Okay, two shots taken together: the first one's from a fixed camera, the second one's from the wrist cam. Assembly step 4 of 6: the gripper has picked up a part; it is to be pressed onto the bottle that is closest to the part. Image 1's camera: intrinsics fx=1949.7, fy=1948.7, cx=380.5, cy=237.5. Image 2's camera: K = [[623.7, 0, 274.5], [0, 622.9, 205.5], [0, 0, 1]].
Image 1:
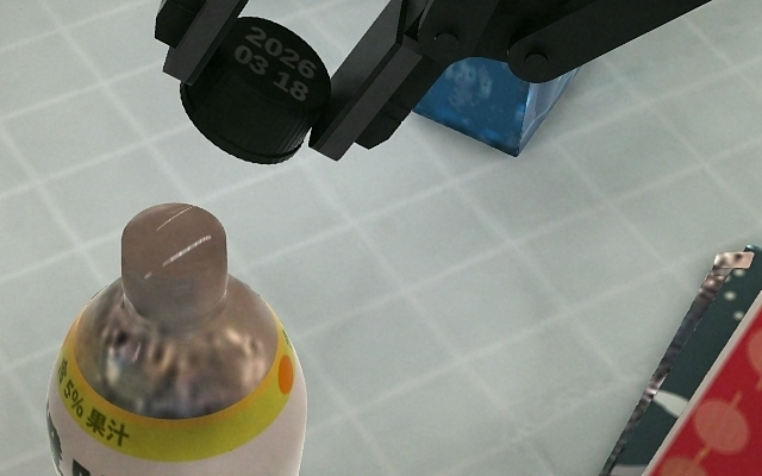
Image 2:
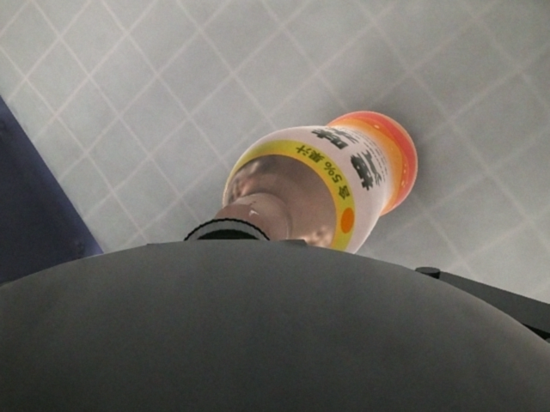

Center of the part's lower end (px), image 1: [240, 112]
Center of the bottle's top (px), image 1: [173, 240]
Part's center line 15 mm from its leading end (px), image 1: [272, 67]
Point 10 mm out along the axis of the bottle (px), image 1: [173, 211]
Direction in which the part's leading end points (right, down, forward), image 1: [-0.51, 0.61, 0.61]
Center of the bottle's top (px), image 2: [241, 236]
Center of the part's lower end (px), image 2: [227, 268]
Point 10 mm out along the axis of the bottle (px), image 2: [228, 244]
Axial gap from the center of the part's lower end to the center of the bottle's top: 41 mm
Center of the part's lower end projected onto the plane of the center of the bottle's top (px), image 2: [280, 232]
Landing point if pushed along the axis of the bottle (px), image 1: [240, 239]

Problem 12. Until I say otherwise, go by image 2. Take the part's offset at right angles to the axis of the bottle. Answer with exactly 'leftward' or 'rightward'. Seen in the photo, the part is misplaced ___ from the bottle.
rightward

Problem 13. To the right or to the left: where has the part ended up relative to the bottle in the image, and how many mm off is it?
To the right, 15 mm

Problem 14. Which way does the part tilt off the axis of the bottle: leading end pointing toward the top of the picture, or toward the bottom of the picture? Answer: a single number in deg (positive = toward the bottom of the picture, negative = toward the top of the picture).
5.3

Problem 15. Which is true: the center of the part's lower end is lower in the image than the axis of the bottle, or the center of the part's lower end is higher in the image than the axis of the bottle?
Higher

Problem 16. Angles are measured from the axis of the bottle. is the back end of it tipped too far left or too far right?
right

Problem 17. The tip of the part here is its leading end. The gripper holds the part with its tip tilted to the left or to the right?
The tip is tilted to the left.

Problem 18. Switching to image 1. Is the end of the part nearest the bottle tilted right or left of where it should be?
left

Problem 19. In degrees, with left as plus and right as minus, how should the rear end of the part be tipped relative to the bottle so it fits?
+27.4°
